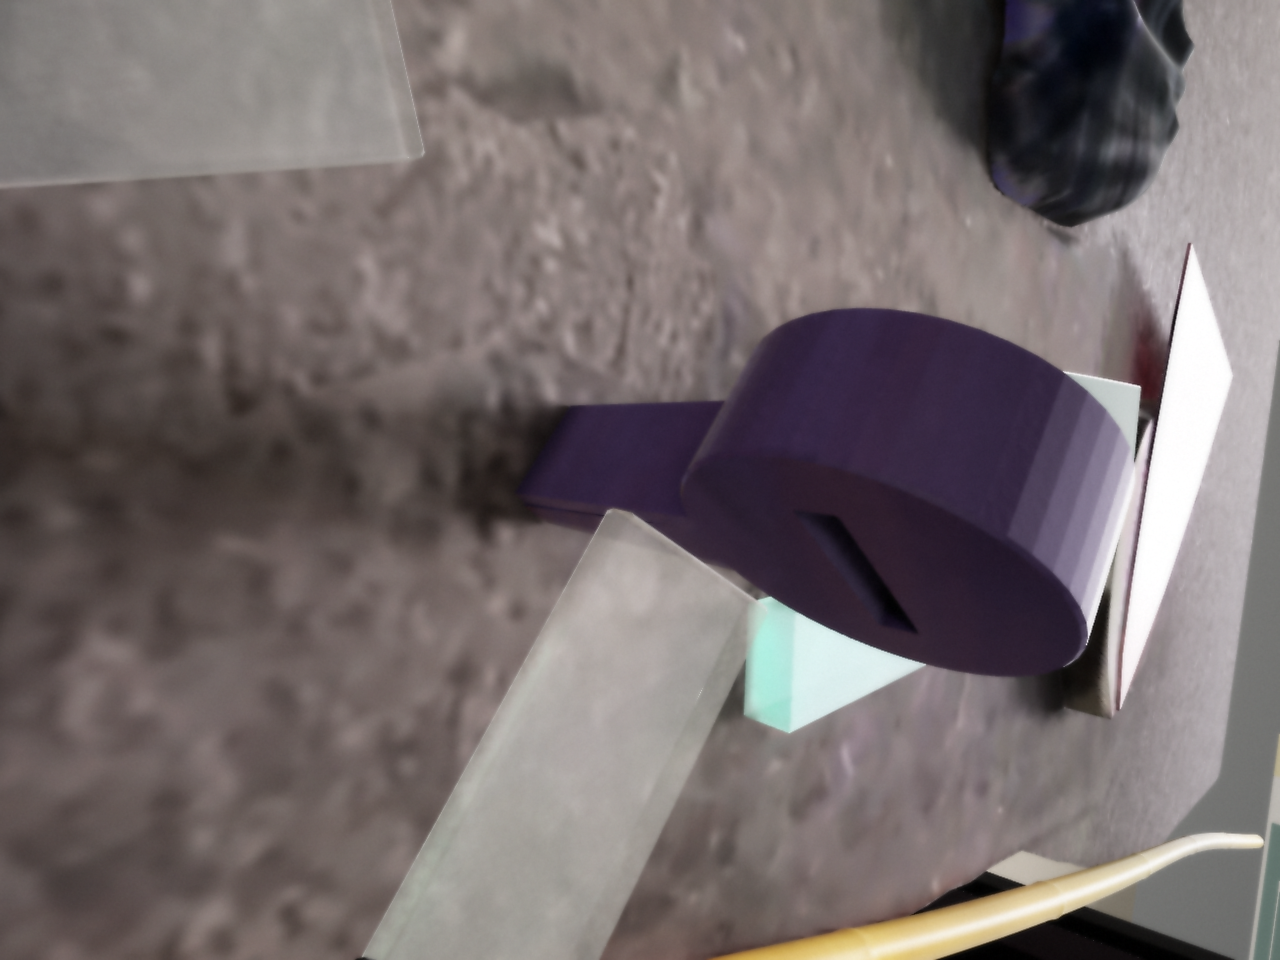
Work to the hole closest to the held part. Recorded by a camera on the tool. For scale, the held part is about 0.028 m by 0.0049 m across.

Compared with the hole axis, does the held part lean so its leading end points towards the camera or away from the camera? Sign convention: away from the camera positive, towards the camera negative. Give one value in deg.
-9
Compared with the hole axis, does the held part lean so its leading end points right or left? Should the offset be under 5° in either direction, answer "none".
none
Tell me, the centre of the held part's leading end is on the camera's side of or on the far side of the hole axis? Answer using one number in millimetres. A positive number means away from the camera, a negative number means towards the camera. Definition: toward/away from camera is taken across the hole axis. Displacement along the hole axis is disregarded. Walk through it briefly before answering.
Leading end at (694, 560), hole at (860, 576)
Gap along the axis ≈ 7.7 mm
Pushed straight in, it lands at (719, 511)
Its miss has a component of 1.8 px away from the camera
Scale that way ≈ 2.86 px/mm
Offset = 1.8 / 2.86 = 0.6 mm
Final answer: +0.6
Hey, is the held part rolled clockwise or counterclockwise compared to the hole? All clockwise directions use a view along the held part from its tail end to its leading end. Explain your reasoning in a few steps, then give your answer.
Across its leading end, its midline runs from (618, 508) to (759, 605)
Matched to the hole, that would run from (629, 511) to (748, 601)
So it's rolled about 9° counterclockwise
Final answer: Counterclockwise
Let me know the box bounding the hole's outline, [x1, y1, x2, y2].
[792, 509, 920, 634]
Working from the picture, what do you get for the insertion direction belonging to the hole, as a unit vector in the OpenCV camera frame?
[0.47, -0.81, 0.36]
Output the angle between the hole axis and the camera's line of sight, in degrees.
68
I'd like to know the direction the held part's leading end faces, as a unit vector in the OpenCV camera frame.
[0.47, -0.86, 0.21]
